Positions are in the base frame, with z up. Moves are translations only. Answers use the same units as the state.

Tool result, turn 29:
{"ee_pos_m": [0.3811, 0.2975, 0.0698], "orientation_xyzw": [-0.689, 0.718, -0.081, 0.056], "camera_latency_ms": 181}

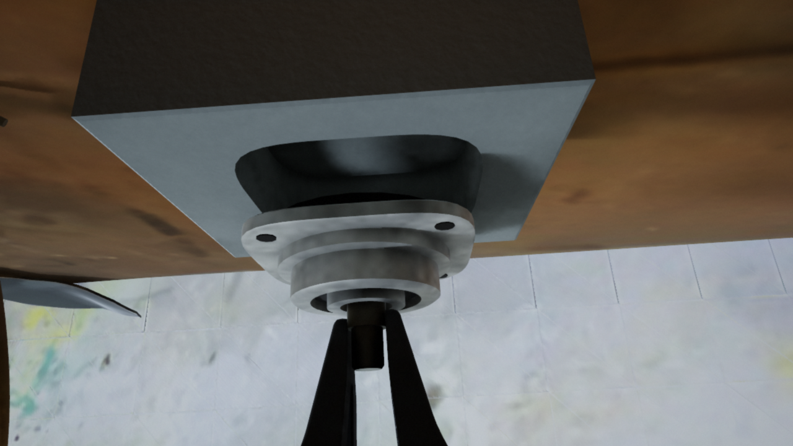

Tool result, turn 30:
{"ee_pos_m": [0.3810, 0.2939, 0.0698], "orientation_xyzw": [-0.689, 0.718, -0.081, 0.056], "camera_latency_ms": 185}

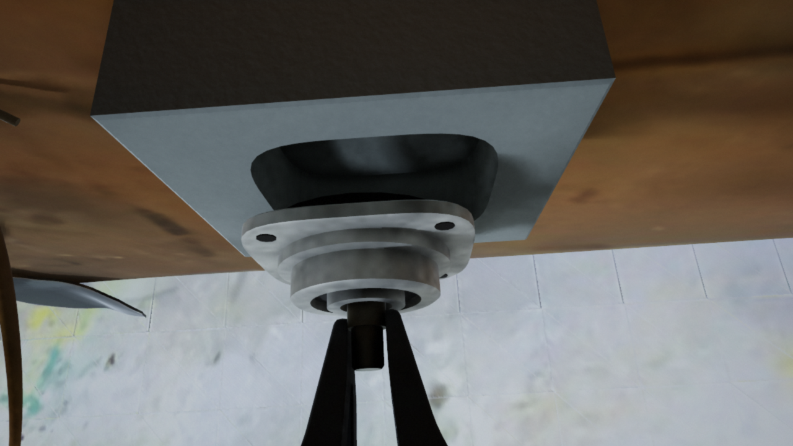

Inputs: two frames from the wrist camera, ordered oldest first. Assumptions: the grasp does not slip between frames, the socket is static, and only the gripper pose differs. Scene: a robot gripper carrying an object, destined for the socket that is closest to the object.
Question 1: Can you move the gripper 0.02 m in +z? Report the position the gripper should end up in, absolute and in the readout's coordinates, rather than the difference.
[0.3810, 0.2939, 0.0898]
